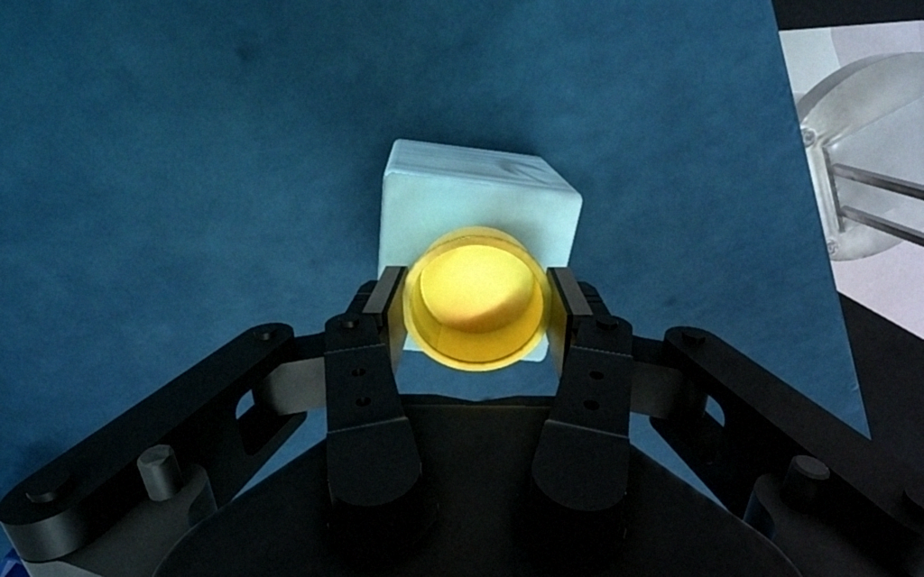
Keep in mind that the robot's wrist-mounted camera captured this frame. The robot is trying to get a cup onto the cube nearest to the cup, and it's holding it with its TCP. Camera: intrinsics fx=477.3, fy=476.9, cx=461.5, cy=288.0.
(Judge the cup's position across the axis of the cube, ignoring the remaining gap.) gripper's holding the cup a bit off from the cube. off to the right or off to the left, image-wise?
to the right
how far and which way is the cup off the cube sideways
0.7 mm right
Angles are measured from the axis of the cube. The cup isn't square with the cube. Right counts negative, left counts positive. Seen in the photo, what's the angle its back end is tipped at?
5°
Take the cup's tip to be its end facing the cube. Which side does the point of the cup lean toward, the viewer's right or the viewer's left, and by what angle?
The viewer's right, 5°
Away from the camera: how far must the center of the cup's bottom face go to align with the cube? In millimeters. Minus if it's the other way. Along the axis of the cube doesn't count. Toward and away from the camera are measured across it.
3.3
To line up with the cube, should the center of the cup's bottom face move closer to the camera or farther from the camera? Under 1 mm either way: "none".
Farther
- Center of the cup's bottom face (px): [476, 283]
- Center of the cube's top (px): [473, 277]
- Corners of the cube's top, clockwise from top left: [385, 171], [586, 195], [544, 363], [373, 350]
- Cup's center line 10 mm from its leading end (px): [476, 295]
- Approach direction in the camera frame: [-0.07, -0.43, 0.90]
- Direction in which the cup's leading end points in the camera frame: [0.03, -0.43, 0.90]
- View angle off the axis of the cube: 25 degrees
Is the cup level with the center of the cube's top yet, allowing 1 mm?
No
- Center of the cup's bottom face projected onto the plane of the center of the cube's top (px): [473, 269]
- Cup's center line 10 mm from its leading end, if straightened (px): [479, 296]
